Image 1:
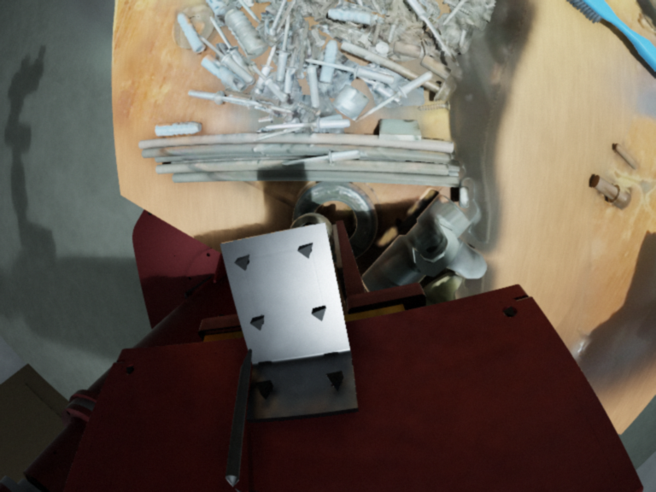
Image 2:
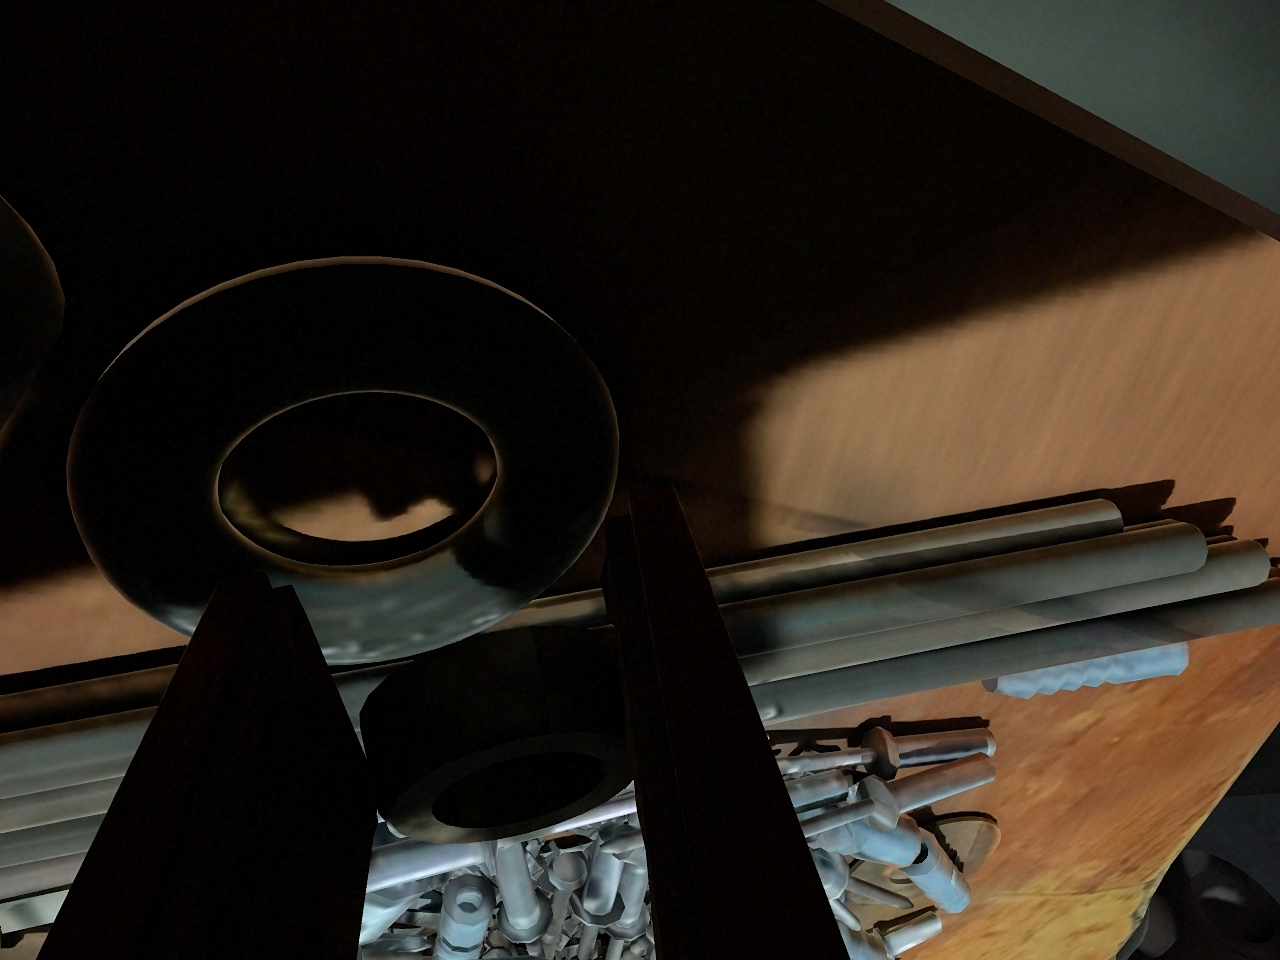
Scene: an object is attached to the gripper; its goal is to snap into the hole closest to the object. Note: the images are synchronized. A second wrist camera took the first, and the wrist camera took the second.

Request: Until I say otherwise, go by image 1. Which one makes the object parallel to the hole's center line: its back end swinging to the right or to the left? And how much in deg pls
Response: Right, 1°
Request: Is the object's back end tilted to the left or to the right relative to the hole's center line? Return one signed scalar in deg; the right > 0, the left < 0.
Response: -1
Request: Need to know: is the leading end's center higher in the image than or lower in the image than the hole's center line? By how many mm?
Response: Lower, 0.6 mm
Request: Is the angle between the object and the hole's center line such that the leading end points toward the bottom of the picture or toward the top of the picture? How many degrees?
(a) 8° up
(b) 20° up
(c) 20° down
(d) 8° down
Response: d
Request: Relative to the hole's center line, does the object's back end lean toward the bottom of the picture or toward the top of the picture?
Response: Up
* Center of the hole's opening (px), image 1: [333, 224]
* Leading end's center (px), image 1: [312, 234]
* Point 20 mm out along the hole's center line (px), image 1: [329, 232]
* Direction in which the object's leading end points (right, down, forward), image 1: [0.14, -0.14, 0.98]
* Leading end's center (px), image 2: [499, 697]
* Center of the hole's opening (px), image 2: [367, 521]
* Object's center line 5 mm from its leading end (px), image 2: [511, 753]
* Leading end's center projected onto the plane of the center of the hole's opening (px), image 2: [458, 503]
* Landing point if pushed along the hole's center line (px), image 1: [319, 224]
